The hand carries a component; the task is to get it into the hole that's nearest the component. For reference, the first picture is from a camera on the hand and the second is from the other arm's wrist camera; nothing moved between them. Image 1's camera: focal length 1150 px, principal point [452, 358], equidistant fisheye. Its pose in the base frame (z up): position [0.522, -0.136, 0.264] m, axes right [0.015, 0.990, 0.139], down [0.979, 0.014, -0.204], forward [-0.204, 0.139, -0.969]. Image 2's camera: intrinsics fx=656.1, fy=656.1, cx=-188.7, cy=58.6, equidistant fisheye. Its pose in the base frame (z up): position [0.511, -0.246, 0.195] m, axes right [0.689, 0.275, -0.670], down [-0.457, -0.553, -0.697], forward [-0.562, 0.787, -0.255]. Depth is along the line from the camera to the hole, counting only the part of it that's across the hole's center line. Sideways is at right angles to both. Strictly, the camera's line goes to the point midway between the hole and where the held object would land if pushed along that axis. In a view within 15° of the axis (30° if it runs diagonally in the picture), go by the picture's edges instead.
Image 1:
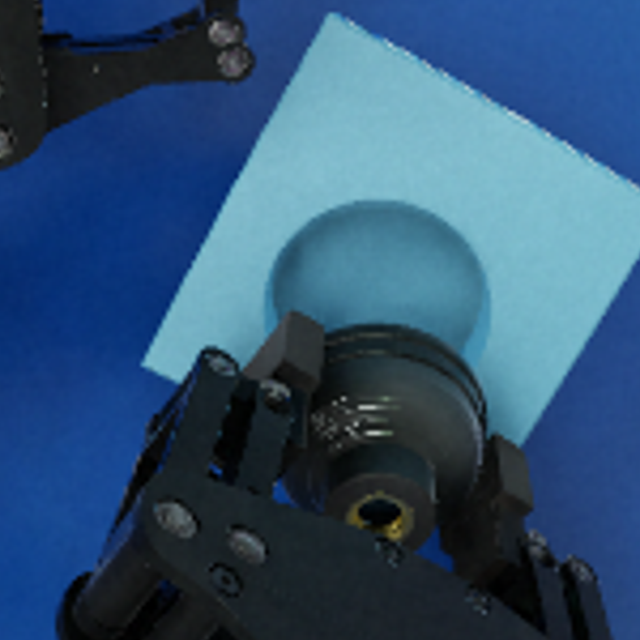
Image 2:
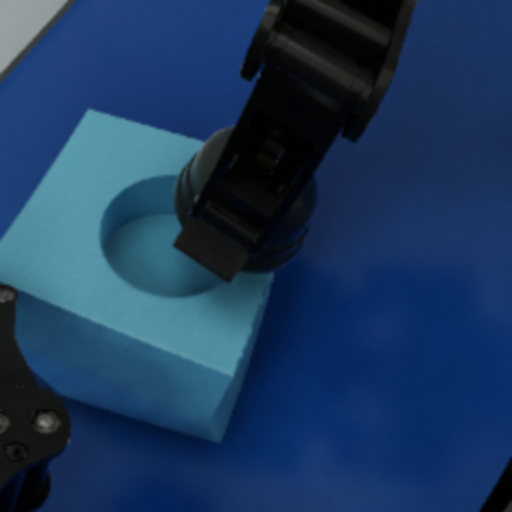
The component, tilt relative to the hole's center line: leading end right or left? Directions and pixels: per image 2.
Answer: left
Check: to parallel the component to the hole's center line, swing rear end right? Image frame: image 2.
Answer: no
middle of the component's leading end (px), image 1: [377, 415]
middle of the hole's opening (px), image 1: [377, 312]
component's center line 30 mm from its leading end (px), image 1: [379, 516]
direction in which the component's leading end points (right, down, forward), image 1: [-0.06, -0.52, 0.85]
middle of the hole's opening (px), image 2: [173, 232]
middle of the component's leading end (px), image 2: [238, 214]
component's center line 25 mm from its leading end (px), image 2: [275, 149]
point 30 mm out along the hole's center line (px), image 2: [185, 158]
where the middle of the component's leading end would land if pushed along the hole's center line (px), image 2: [234, 225]
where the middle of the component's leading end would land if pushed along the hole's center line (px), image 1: [377, 406]
